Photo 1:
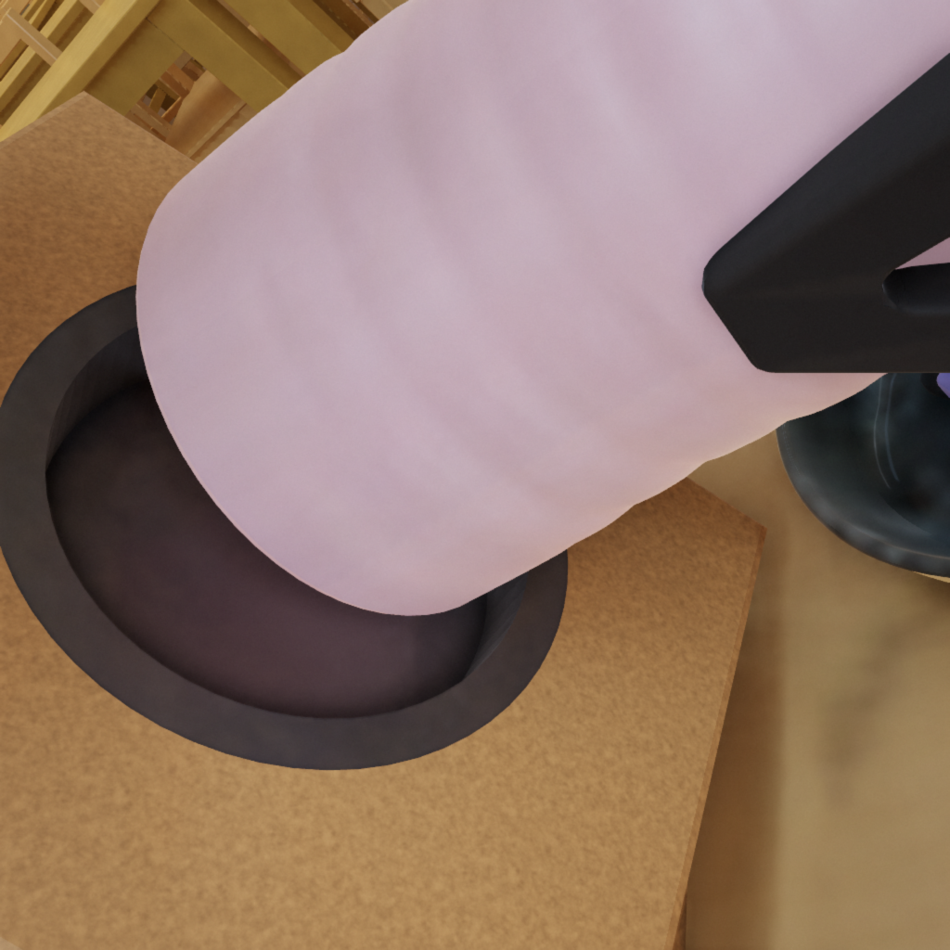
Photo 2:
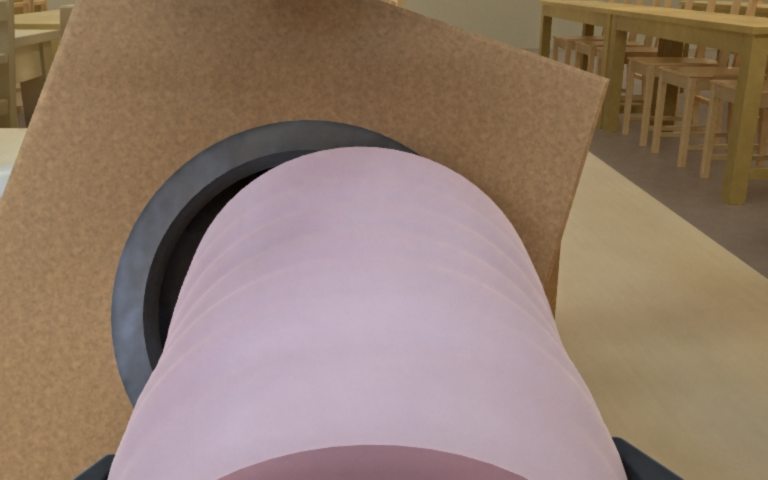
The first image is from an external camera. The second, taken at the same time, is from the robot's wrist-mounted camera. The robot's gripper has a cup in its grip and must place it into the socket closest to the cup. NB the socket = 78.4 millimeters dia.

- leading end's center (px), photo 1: [358, 378]
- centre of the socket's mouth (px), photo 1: [309, 485]
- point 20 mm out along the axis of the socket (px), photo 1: [350, 409]
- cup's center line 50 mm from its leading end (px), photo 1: [610, 215]
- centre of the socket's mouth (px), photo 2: [310, 311]
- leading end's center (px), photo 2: [362, 318]
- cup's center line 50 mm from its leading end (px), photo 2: [357, 438]
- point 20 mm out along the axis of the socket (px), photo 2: [308, 312]
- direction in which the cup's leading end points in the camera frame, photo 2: [-0.01, -0.30, 0.95]
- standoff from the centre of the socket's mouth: 15 mm
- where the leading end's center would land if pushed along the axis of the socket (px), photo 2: [359, 317]
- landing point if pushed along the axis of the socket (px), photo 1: [329, 434]
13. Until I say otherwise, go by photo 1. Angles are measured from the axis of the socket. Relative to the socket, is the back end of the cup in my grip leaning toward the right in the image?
Yes
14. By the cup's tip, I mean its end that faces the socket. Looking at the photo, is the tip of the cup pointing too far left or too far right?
It's pointing too far left.
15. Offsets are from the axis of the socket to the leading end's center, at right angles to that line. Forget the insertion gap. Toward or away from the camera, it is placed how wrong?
Too far away from the camera
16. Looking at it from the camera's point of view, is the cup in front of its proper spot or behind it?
behind
